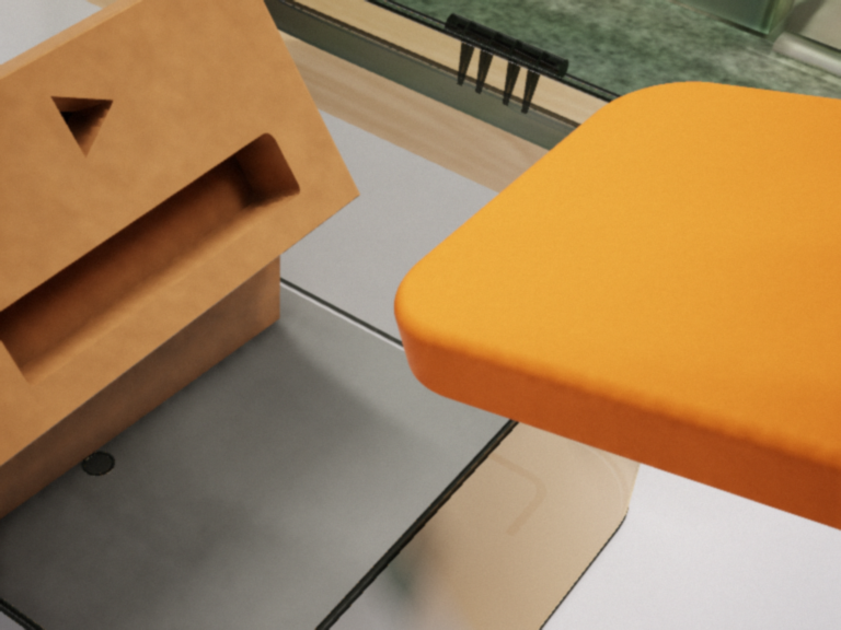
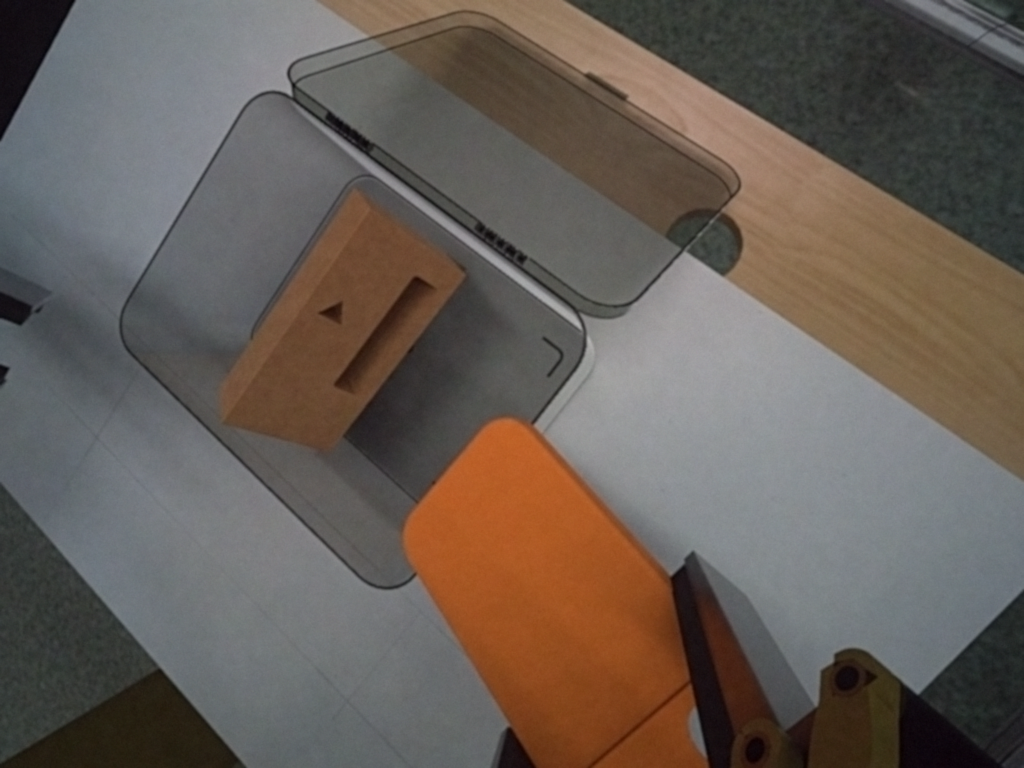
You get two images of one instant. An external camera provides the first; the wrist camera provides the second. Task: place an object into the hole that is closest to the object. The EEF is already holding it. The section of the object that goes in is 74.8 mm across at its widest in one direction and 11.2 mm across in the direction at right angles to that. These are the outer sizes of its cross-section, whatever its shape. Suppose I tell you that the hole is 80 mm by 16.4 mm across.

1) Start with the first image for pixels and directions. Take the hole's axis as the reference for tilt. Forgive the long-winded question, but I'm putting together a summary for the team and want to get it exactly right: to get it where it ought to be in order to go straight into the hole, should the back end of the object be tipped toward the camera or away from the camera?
Toward

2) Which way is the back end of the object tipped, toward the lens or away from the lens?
Away from the lens

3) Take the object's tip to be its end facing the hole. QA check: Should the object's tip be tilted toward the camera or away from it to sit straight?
The tip should be tilted 7.2° away from the camera.

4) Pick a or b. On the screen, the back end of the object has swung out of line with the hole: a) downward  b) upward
a
